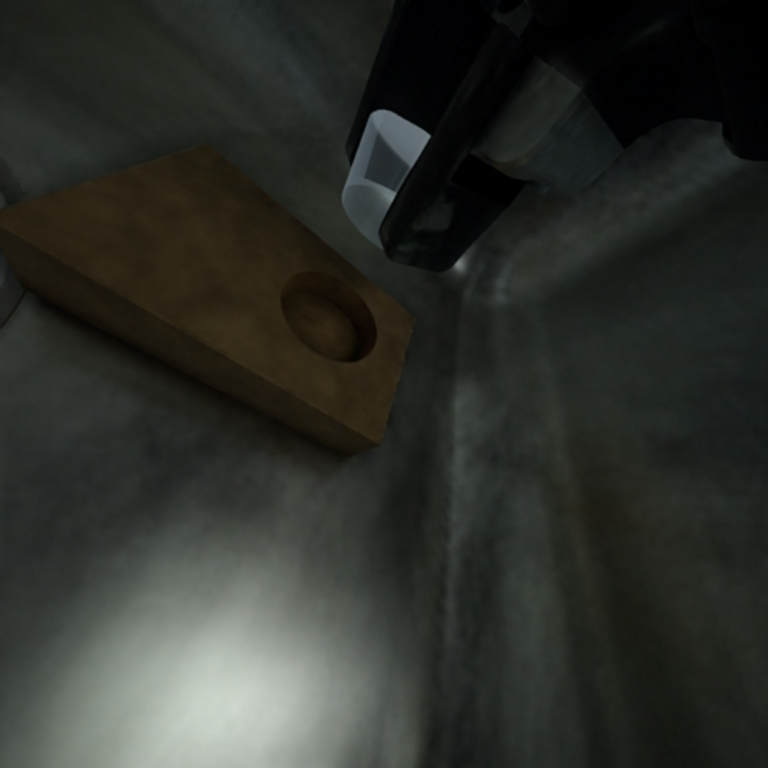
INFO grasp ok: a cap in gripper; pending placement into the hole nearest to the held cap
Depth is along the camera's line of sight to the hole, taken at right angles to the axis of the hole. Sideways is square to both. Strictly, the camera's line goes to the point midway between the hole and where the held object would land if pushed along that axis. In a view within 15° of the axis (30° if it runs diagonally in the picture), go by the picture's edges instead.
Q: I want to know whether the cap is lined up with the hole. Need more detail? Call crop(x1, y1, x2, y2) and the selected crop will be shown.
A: crop(180, 170, 480, 470)
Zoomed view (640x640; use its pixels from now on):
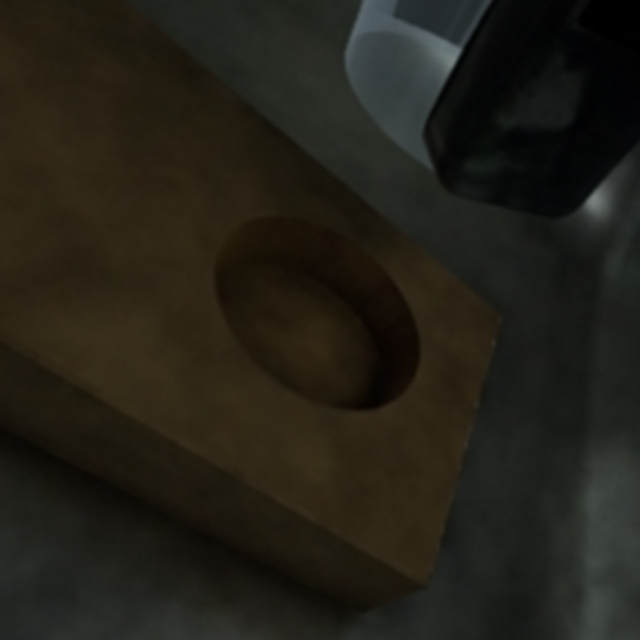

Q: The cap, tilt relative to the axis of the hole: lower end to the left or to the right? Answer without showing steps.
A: Right

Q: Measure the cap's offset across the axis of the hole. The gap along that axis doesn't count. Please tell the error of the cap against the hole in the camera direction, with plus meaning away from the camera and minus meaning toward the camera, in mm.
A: +21 mm

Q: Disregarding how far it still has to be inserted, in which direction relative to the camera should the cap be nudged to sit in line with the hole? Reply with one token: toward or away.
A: toward
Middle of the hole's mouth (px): (328, 310)
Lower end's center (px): (450, 111)
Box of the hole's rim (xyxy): [214, 216, 420, 410]
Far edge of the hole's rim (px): (369, 254)
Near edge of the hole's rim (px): (275, 380)
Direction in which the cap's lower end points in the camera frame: [-0.47, 0.44, 0.76]
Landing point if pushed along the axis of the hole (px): (367, 223)
